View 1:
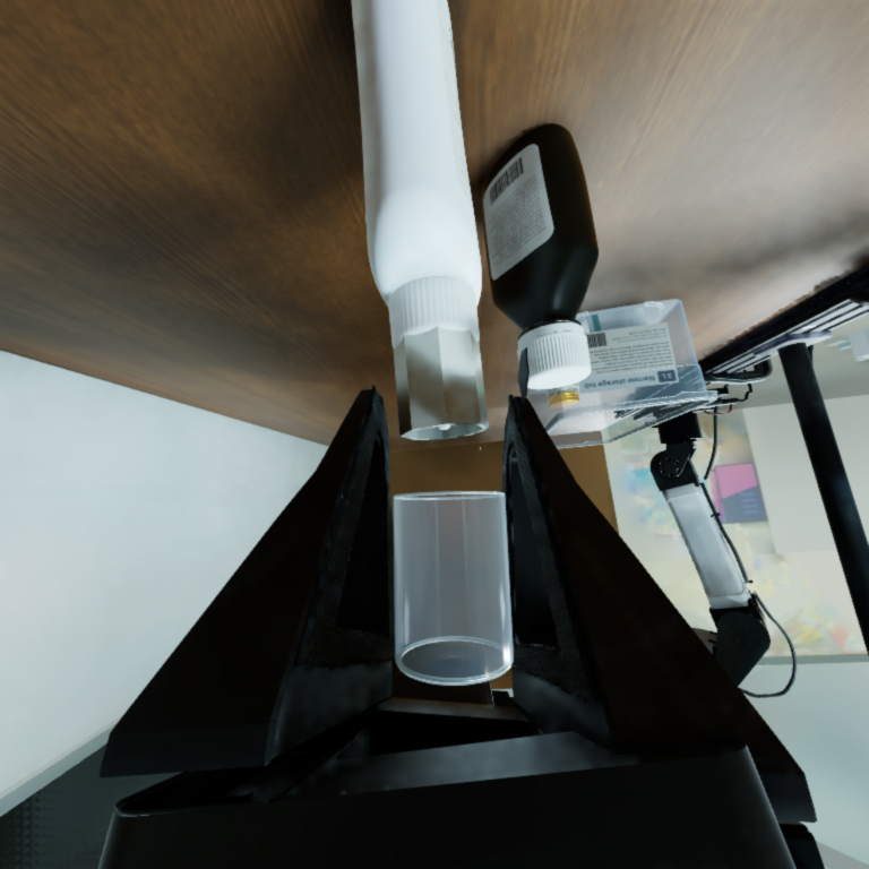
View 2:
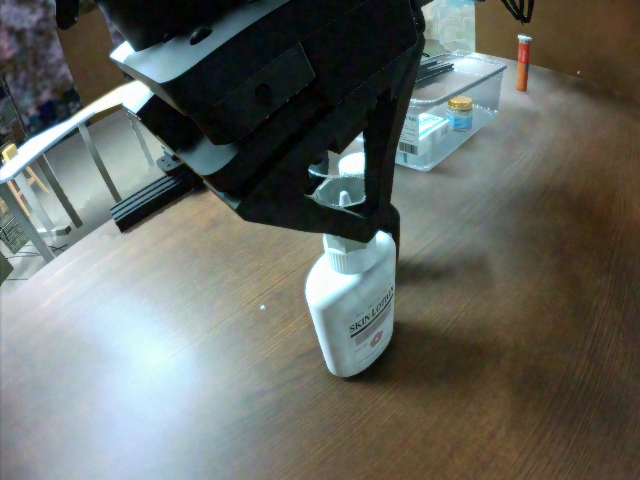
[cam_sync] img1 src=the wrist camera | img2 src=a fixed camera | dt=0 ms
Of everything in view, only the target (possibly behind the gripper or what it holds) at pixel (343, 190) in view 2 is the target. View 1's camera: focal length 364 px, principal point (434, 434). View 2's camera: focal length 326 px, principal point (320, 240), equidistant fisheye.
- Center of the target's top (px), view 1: (444, 432)
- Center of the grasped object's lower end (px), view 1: (448, 494)
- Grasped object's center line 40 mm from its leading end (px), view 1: (453, 652)
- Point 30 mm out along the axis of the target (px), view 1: (455, 539)
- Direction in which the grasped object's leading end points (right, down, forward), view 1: [-0.02, -0.98, 0.22]
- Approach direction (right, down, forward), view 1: [-0.09, -0.98, 0.16]
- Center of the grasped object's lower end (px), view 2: (339, 155)
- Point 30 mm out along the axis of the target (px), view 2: (335, 128)
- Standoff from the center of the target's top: 1.8 cm
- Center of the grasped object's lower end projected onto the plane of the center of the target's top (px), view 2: (344, 191)
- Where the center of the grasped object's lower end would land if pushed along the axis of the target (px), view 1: (442, 432)
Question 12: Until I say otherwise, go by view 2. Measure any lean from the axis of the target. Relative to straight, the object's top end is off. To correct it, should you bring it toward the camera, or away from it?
away
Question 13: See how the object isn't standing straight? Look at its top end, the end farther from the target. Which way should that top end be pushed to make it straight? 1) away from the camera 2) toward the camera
1
